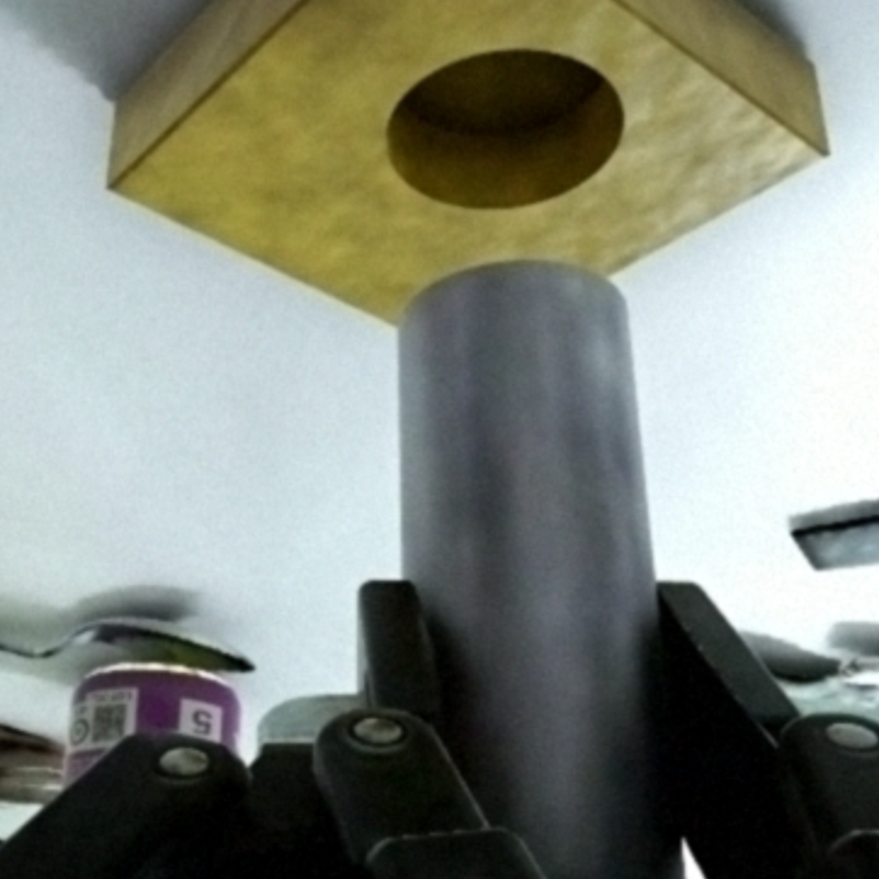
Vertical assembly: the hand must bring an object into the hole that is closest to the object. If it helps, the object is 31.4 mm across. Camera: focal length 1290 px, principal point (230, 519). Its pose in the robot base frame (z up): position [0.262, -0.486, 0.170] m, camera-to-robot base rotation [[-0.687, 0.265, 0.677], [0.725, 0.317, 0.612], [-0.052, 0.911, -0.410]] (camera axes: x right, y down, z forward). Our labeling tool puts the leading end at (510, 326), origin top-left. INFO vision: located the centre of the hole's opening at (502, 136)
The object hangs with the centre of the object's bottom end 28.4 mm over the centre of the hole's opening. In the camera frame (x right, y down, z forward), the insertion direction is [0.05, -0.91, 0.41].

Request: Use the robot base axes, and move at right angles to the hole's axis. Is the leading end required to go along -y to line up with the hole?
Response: Yes

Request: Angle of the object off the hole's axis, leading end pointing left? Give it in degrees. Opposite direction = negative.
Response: 1

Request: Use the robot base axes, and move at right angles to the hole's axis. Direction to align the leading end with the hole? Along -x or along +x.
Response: -x

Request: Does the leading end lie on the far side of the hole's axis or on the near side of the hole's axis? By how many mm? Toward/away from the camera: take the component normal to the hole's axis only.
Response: 6.2 mm to the far side

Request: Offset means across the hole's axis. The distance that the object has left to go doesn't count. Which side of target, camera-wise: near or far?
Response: Far.

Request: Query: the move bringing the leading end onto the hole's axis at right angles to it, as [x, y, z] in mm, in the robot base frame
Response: [-3.5, -5.1, 0.0]

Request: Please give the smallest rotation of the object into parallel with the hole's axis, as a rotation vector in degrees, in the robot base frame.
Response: [1, 0, 0]
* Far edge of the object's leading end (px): (513, 382)
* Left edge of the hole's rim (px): (385, 148)
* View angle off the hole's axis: 49 degrees
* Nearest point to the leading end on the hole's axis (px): (509, 301)
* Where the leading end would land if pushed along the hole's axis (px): (503, 164)
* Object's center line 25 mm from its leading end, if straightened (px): (517, 487)
